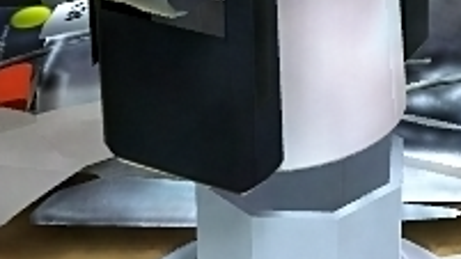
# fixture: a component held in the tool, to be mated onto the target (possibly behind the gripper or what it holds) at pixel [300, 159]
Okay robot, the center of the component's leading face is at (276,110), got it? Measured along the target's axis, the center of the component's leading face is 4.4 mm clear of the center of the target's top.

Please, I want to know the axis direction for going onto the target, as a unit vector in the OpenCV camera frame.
[0.00, 0.83, 0.55]
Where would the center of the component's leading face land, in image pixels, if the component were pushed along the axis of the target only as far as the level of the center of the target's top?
(276,140)
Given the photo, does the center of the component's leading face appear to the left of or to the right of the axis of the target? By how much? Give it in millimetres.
Left, 2.8 mm
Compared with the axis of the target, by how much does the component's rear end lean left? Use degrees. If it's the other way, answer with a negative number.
4
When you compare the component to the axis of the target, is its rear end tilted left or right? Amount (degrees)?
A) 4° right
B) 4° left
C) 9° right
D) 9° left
B
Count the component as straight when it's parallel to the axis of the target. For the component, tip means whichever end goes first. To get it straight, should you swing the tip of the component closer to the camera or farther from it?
farther
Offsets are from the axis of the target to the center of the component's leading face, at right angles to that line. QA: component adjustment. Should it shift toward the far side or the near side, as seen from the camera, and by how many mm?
Near side, 4.1 mm
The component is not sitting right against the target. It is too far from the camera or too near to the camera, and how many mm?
Too far from the camera, by 4.1 mm.
